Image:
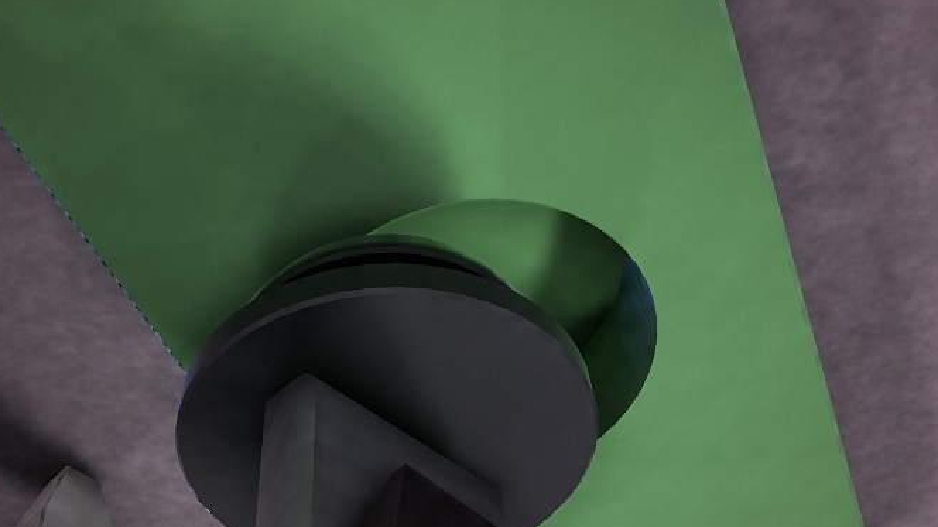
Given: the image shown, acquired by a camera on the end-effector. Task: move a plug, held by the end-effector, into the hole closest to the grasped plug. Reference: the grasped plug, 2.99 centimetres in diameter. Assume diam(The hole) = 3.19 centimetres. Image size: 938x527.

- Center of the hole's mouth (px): (475, 356)
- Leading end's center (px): (385, 336)
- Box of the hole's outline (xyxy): [291, 199, 657, 486]
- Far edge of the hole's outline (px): (490, 484)
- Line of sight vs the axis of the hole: 40 degrees
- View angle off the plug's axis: 43 degrees
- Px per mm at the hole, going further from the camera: 8.8
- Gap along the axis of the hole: 4.3 mm
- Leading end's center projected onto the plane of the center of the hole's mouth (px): (382, 304)
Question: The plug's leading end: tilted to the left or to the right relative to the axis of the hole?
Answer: Right
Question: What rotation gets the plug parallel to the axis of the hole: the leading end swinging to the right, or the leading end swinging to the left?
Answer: Left
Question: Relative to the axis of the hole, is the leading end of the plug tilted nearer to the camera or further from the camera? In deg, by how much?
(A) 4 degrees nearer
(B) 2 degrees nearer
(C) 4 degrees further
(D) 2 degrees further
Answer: A
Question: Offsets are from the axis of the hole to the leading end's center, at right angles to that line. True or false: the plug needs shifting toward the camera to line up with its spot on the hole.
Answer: False
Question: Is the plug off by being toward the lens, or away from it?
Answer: Toward the lens, 7.0 mm.
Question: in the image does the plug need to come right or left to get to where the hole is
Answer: right
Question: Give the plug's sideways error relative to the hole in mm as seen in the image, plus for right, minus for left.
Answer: -7.2 mm
